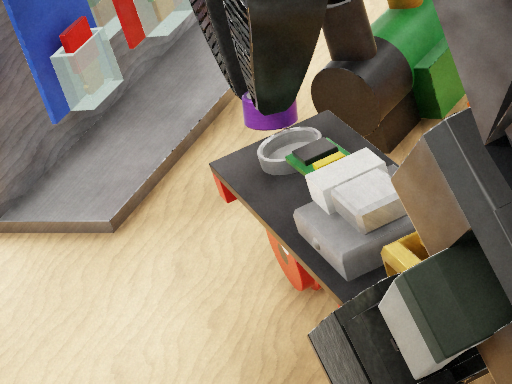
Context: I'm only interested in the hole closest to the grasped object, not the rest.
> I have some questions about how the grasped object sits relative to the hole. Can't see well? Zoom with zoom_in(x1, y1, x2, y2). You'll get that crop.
zoom_in(210, 90, 340, 220)
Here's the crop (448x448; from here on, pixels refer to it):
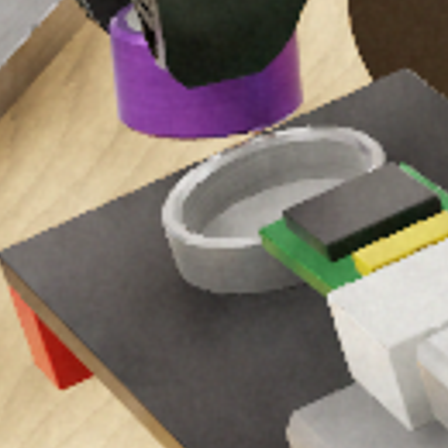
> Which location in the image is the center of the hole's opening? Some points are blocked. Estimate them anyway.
[272, 184]
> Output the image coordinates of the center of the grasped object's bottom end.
[210, 111]
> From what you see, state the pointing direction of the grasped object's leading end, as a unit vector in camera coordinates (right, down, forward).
[0.09, 0.93, 0.35]
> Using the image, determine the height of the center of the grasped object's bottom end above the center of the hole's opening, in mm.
14.8 mm
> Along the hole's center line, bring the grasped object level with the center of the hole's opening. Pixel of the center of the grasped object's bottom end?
[253, 242]
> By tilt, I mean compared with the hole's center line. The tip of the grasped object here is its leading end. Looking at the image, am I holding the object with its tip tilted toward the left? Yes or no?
Yes
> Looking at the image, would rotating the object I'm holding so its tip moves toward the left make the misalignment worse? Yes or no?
Yes
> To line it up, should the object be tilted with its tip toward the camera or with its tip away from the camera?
Tilt it 6° with its tip away from the camera.
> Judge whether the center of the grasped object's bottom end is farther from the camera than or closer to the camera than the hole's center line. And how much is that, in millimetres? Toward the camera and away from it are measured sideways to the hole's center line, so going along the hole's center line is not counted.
Closer, 11.1 mm
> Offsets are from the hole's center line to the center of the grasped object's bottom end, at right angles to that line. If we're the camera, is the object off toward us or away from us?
toward us
